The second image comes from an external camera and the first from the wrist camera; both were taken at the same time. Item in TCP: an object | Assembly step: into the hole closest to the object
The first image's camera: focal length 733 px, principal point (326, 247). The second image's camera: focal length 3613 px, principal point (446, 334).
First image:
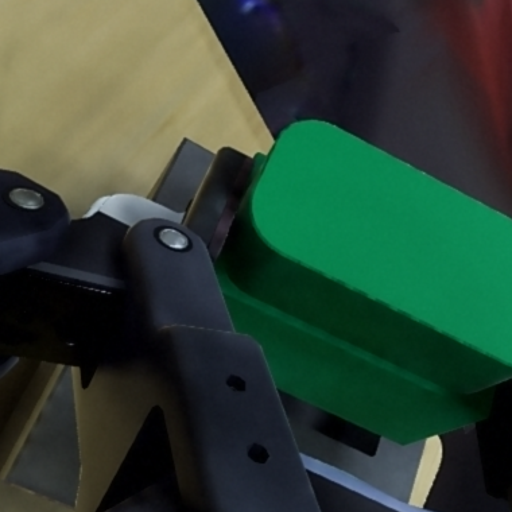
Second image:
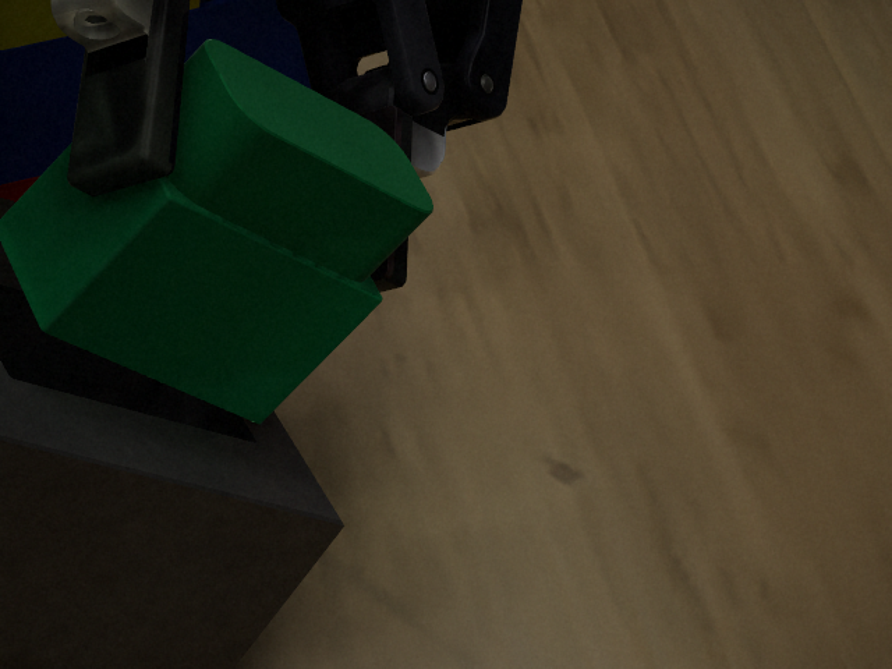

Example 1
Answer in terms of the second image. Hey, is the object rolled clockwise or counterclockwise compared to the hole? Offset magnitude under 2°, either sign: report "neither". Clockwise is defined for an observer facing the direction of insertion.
neither

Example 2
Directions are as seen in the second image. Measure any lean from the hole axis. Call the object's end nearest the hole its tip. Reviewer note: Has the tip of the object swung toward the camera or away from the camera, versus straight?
The tip has swung 1.7° toward the camera.

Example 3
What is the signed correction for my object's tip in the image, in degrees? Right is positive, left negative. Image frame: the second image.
7.2°

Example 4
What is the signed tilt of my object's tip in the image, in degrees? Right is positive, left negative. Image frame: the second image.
-7.2°

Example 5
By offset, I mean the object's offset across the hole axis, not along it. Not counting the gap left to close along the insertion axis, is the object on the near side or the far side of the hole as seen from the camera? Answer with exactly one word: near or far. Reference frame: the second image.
near
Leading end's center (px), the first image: (309, 334)
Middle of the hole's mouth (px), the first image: (286, 344)
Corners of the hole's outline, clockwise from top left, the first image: (197, 228), (410, 340), (374, 458), (139, 348)
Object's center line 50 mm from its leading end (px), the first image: (399, 259)
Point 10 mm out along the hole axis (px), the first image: (302, 337)
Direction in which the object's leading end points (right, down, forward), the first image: [-0.34, 0.38, 0.86]
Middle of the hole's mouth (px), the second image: (107, 358)
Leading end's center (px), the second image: (129, 327)
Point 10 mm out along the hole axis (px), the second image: (133, 321)
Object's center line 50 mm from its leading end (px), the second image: (294, 155)
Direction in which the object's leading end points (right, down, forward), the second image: [-0.67, 0.67, 0.31]
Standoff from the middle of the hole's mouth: 9.4 mm
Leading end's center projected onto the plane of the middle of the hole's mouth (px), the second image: (103, 361)
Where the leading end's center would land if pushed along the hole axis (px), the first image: (294, 341)

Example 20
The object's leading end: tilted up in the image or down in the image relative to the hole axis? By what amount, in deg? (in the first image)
Down, 7.2°

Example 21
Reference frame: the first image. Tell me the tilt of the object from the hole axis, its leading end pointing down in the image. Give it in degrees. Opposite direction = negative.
7.2
